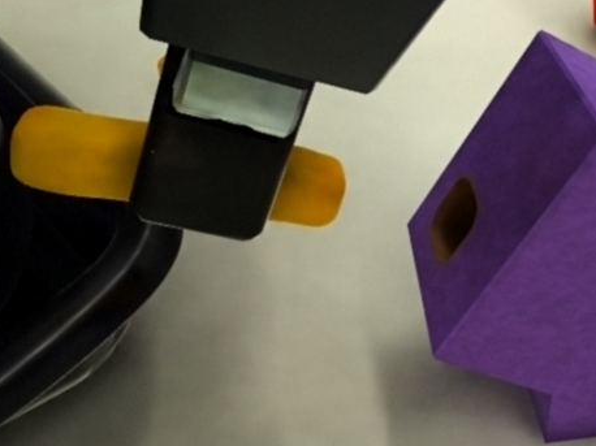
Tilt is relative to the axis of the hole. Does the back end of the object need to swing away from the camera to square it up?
No

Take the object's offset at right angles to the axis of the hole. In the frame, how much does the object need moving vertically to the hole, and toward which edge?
2.9 mm, toward the top edge

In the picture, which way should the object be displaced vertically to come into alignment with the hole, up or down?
Up

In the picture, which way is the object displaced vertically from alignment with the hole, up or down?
Down

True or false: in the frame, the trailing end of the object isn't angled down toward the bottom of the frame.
False

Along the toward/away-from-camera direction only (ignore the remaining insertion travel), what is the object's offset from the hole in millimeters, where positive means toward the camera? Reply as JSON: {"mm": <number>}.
{"mm": -4.1}
